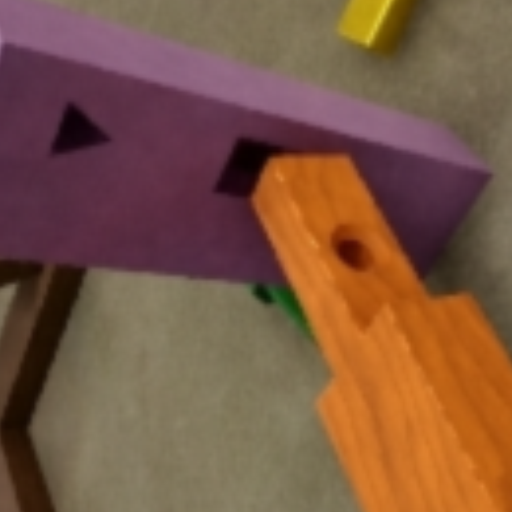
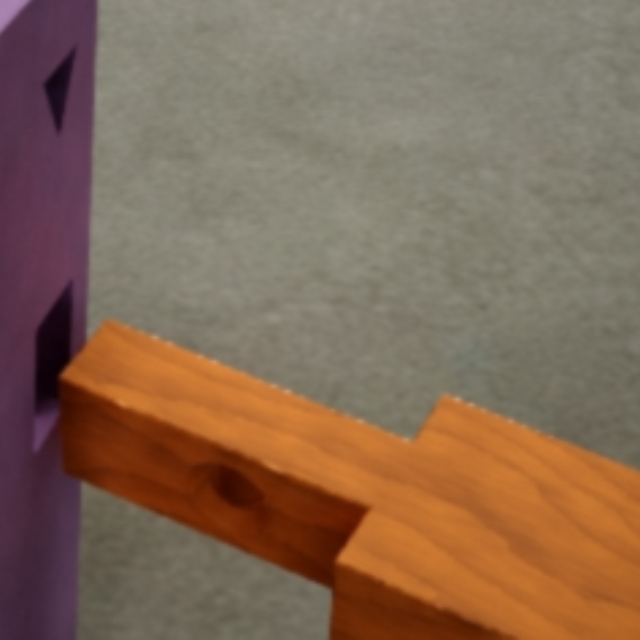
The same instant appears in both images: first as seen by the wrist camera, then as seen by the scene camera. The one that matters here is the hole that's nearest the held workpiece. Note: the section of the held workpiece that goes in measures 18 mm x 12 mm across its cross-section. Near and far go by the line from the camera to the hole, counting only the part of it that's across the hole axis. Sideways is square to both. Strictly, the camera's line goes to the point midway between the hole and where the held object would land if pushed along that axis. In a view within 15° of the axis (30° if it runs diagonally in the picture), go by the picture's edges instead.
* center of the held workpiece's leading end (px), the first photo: [299, 176]
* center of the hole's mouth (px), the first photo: [265, 173]
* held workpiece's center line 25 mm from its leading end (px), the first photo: [349, 273]
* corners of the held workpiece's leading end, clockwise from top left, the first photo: [269, 155], [348, 154], [326, 195], [250, 198]
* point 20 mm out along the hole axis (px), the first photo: [308, 233]
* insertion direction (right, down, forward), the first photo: [-0.45, -0.61, 0.65]
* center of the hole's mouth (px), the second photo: [53, 366]
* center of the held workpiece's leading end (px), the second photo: [84, 395]
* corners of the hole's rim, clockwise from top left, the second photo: [72, 276], [69, 400], [33, 456], [36, 330]
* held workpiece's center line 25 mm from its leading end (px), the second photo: [259, 469]
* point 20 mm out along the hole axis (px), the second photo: [207, 400]
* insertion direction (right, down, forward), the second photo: [-0.96, -0.20, 0.19]
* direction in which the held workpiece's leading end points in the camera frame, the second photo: [-0.88, -0.34, 0.32]
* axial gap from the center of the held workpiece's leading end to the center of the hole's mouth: 3.3 mm
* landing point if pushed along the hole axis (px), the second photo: [59, 390]
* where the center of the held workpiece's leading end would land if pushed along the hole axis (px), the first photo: [292, 167]

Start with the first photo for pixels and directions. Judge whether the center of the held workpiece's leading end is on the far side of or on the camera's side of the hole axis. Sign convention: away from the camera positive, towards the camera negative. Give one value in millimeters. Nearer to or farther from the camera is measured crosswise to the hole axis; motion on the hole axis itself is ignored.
3.0

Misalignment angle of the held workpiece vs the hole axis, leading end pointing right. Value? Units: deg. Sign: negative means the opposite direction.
7

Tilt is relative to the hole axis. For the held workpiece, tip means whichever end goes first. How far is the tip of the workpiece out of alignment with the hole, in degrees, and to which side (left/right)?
7 degrees, right

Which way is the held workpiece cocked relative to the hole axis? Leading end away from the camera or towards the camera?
towards

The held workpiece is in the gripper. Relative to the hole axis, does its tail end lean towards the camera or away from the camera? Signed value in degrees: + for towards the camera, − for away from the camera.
-9

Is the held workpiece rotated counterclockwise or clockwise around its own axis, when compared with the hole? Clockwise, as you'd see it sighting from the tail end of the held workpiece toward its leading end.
counterclockwise

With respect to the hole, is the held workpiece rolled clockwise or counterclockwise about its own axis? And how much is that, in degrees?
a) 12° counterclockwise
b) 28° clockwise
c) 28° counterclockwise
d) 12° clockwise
a
